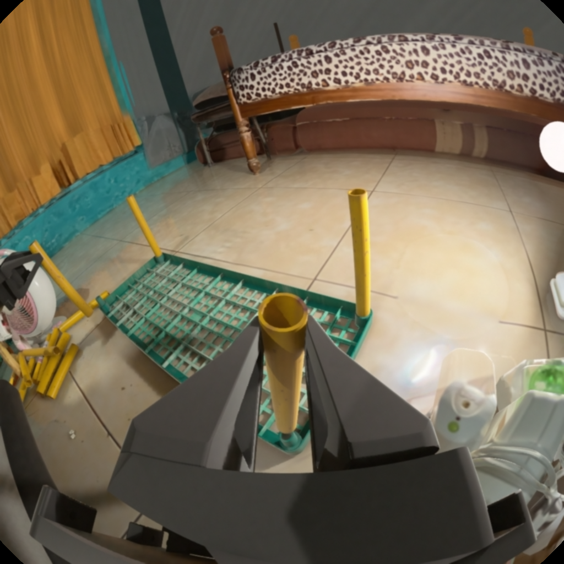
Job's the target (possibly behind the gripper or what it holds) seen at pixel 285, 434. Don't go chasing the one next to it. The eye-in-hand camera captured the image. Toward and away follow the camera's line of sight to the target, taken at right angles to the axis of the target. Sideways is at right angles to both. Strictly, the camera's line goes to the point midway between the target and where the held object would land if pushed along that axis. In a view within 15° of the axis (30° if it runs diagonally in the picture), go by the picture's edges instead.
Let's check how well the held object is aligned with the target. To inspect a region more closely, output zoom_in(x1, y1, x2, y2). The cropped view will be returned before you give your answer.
zoom_in(220, 390, 320, 490)
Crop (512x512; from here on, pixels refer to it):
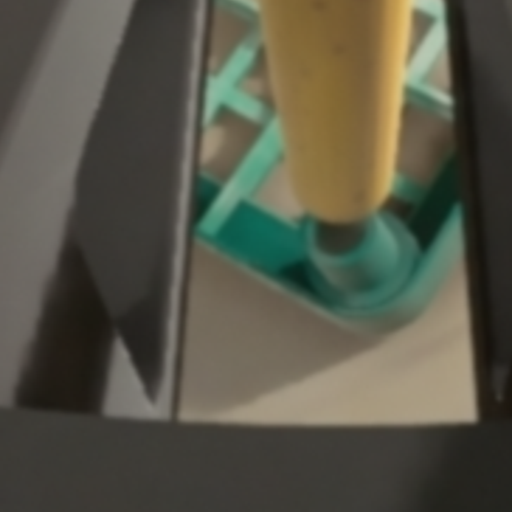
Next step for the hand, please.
Swing the held object's top 6.8 degrees to the left and 10.3 degrees away from the viewer, pivoting on its lower end. Move the held object 6 mm to the left and 5 mm toward the viewer. Then slide it straight on.
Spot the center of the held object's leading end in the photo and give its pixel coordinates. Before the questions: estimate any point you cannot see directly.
(340, 174)
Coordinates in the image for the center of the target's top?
(337, 228)
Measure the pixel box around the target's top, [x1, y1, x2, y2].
[298, 192, 376, 265]
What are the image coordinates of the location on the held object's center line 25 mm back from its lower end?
(339, 141)
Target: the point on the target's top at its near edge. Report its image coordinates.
(359, 258)
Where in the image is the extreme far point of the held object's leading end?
(313, 134)
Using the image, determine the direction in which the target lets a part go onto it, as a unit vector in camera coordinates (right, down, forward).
[0.22, 0.75, 0.63]
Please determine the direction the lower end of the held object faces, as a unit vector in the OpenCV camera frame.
[0.02, 0.71, 0.71]
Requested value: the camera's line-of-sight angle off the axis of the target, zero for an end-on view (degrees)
20.4
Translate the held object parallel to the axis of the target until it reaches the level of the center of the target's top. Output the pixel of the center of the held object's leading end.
(352, 192)
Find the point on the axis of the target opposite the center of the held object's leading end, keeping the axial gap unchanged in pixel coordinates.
(325, 212)
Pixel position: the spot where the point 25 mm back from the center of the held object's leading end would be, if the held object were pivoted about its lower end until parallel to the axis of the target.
(311, 130)
